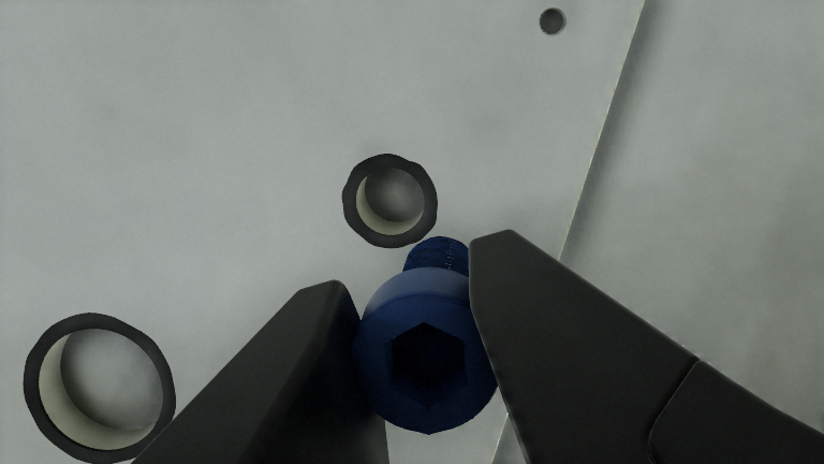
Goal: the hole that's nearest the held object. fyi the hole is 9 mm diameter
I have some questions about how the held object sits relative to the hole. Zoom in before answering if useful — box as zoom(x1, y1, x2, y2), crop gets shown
zoom(300, 120, 630, 450)
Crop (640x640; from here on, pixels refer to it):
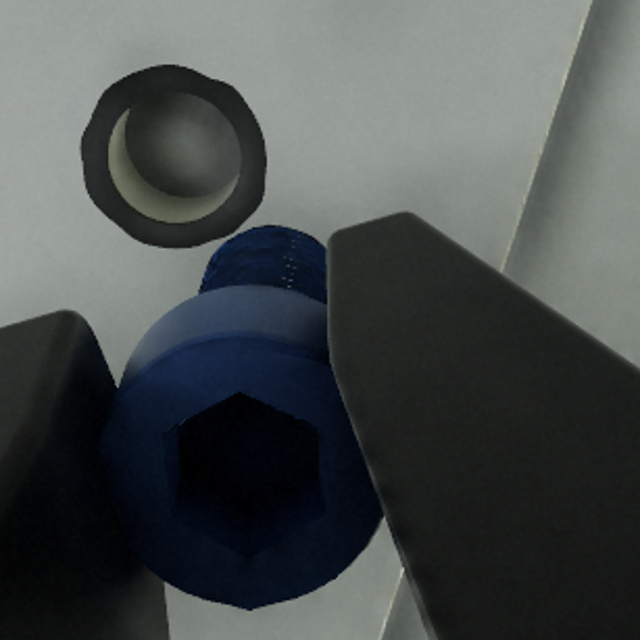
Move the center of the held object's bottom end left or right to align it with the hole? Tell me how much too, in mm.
left, 7.8 mm
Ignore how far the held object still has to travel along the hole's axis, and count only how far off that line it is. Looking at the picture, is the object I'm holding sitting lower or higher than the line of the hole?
lower
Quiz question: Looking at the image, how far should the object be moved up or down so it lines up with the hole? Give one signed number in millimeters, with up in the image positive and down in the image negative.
+3.9 mm
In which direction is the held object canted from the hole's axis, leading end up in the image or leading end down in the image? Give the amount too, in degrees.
up, 2 deg
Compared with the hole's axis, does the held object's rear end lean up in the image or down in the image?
down
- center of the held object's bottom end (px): (272, 291)
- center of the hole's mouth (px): (173, 158)
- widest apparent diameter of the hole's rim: 135 px
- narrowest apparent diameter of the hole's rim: 131 px
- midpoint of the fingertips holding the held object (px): (229, 370)
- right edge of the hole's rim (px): (241, 159)
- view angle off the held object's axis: 16 deg
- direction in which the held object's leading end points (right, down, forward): [0.07, -0.24, 0.97]
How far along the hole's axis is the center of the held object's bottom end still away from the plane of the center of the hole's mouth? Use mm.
Hard to tell from nearly end-on: about 19 to 33 mm. A look from the side would settle it.
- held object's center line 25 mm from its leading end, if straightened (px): (242, 427)
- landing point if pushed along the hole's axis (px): (289, 217)
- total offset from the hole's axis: 8.7 mm
